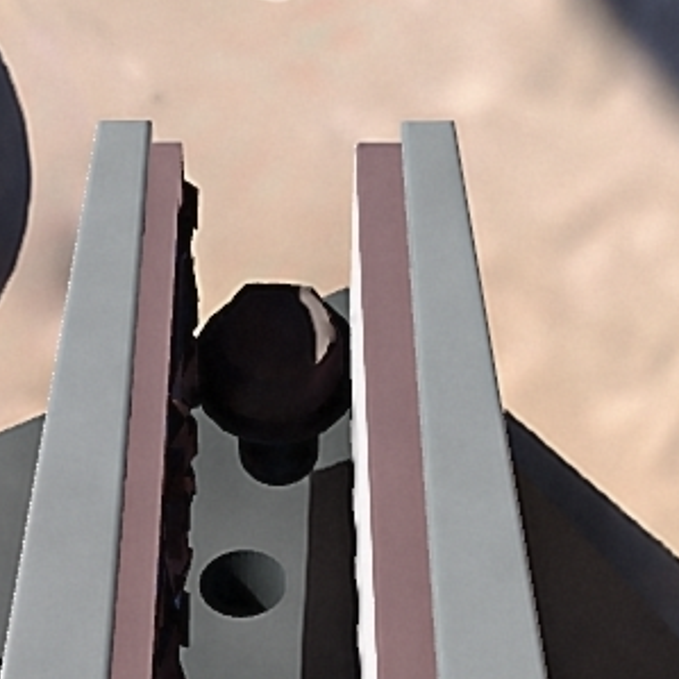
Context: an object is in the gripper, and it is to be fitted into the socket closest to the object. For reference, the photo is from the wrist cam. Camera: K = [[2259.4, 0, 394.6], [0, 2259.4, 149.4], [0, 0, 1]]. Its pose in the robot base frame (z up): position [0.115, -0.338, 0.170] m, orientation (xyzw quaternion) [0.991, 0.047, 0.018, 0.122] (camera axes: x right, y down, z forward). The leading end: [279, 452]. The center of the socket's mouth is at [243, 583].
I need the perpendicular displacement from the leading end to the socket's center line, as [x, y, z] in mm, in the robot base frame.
[-2.6, -1.6, 3.1]
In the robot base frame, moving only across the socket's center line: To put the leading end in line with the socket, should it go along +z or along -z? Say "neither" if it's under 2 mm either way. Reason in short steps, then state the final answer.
Move right ≈ -3.0 mm, along [0.99, 0.12, -0.05]
Move to the far side ≈ -3.2 mm, along [-0.09, 0.40, -0.91]
z: -3.0 × -0.05 + -3.2 × -0.91 = 3.1 mm
Final answer: +z
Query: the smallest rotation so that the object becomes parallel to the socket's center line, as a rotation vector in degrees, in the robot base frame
[-18, -2, 1]
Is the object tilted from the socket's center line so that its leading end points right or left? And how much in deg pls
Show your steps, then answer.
Leading end at [279, 452]
10 mm back along its center line: [276, 389]
If it were straight, that would be at [276, 352]
The difference has a component of 0.9 px left
At about 14.45 px/mm, that's 0.9 / 14.45 = 0.1 mm
Its back end leans asin(0.1 / 10) = 1° that way, so its leading end points right
Final answer: Right, 1°
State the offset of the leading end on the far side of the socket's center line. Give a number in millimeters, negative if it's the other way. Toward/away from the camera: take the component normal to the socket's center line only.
3.2
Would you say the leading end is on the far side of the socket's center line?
Yes
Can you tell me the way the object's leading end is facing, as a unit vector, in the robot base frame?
[0.06, -0.73, -0.68]
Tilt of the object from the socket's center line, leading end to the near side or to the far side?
Far side
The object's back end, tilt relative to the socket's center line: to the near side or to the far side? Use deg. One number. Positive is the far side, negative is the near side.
-19
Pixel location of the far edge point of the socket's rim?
[242, 549]
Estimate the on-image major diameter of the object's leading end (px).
80 px
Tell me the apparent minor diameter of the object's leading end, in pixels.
72 px
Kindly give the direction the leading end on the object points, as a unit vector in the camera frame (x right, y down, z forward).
[-0.03, 0.55, 0.83]
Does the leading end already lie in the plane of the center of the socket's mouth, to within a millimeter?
No
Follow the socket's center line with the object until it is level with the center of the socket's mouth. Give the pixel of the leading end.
[281, 548]
